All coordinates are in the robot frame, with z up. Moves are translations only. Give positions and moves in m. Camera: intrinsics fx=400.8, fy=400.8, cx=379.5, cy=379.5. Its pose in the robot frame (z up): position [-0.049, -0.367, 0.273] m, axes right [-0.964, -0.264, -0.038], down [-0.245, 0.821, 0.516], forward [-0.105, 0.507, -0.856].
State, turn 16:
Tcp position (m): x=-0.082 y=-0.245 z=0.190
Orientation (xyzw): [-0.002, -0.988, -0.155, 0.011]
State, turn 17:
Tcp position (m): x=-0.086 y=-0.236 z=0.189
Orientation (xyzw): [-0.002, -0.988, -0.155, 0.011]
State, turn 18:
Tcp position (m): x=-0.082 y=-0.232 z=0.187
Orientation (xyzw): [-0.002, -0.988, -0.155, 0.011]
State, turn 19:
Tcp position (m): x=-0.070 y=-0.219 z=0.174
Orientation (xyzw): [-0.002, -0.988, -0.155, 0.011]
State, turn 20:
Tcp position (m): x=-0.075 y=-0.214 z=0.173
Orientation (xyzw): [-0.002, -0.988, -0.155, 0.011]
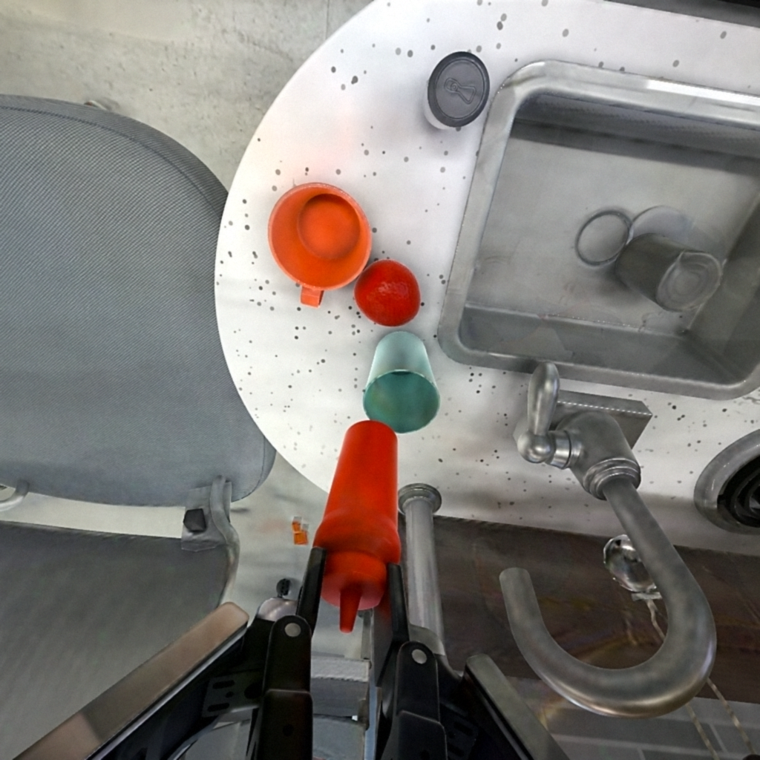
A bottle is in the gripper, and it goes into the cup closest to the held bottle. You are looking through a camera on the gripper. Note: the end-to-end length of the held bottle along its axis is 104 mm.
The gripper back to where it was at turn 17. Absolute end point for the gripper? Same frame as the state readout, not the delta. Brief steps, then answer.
Now at x=-0.075 y=-0.214 z=0.173
Move by x=-0.011 y=-0.022 z=0.016
x: -0.075 - 0.011 = -0.086
y: -0.214 - 0.022 = -0.236
z: 0.173 + 0.016 = 0.189
Answer: x=-0.086 y=-0.236 z=0.189
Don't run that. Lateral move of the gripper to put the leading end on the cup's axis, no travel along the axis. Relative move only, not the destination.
x=-0.015 y=-0.013 z=0.000
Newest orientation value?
[-0.002, -0.988, -0.155, 0.011]
